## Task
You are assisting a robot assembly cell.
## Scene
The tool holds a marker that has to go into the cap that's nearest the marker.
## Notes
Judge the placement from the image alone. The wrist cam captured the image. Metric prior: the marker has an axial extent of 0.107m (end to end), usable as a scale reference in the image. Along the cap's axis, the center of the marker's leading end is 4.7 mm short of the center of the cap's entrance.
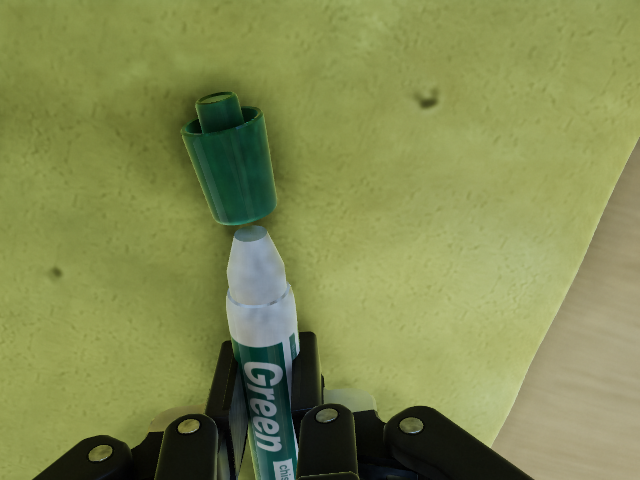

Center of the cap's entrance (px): (245, 210)
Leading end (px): (250, 233)
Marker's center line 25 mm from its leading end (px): (262, 316)
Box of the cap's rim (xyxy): [216, 197, 275, 224]
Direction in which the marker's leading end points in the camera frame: [-0.07, -0.86, -0.50]
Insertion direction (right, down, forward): [-0.19, -0.87, -0.46]
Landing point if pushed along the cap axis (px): (245, 215)
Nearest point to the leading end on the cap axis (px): (250, 227)
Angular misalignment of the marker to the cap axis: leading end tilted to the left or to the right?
Right
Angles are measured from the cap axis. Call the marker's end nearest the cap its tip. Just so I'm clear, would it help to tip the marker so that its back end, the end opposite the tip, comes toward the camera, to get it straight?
Yes
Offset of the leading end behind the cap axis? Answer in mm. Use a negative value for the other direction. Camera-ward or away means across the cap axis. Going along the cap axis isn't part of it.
-3.5
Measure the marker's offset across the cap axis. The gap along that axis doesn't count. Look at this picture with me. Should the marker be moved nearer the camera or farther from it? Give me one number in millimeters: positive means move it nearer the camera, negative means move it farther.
-3.5 mm
